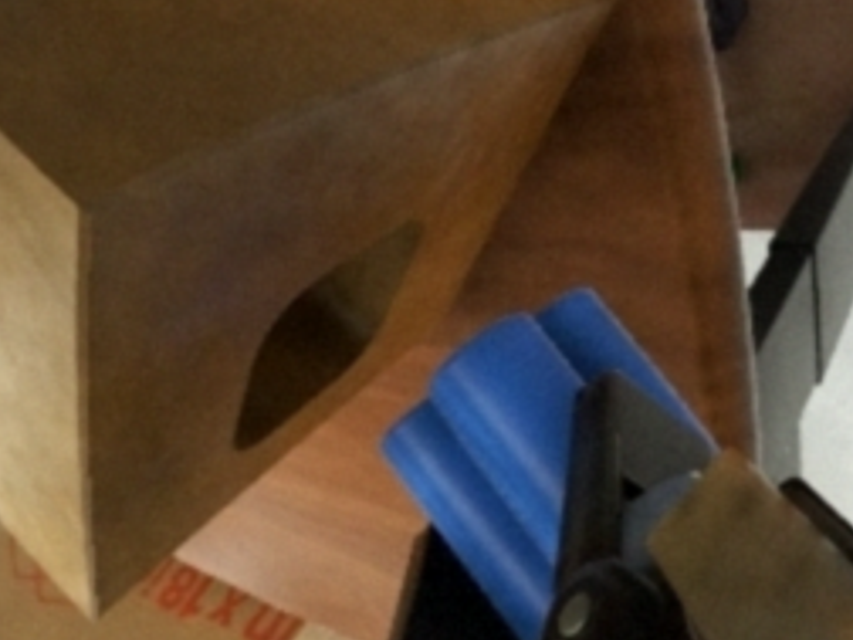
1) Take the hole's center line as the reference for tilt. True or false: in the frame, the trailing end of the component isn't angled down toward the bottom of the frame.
False
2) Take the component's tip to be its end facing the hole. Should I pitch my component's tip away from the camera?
No.
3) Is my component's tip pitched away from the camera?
Yes.
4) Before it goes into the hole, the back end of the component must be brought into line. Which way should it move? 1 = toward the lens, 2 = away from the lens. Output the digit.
2
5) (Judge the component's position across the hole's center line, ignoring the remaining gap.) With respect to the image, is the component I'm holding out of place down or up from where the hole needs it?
up
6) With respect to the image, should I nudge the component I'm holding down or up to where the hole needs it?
down
